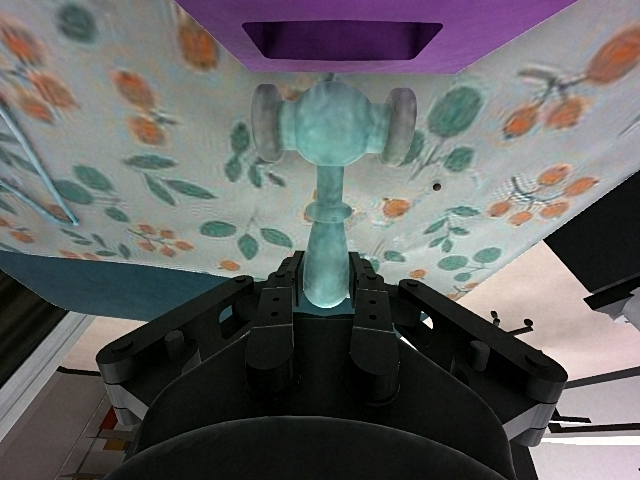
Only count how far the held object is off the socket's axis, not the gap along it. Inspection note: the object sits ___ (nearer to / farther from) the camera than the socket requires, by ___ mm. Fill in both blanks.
Farther from, 4.0 mm

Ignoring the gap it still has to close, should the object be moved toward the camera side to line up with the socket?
Yes

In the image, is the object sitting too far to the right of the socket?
No

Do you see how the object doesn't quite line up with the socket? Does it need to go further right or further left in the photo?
It needs to go further right.

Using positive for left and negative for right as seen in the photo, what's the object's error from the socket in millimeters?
+1.7 mm
